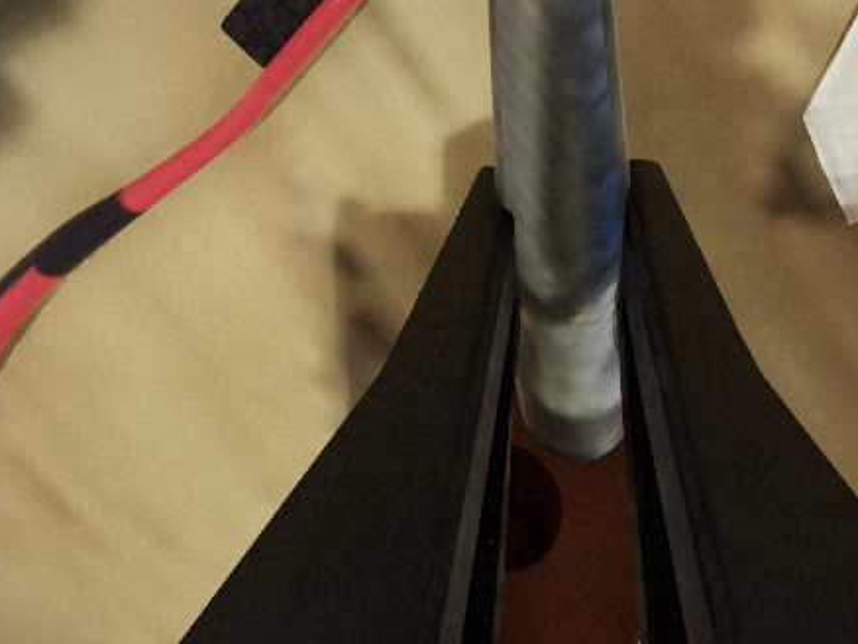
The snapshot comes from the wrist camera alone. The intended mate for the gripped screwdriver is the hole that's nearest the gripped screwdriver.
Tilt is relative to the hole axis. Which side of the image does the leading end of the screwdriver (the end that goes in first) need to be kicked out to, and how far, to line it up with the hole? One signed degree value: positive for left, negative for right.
10.3°
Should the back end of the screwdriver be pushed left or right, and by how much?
Right, 10.3°
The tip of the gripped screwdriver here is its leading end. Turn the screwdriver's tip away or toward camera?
toward
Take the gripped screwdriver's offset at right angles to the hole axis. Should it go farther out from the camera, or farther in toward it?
Farther out from the camera, 0.9 mm.
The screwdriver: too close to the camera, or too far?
Too close
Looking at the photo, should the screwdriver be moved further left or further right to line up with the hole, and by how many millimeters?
Further left, 7.4 mm
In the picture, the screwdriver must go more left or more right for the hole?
More left
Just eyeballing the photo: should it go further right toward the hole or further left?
It should go further left.
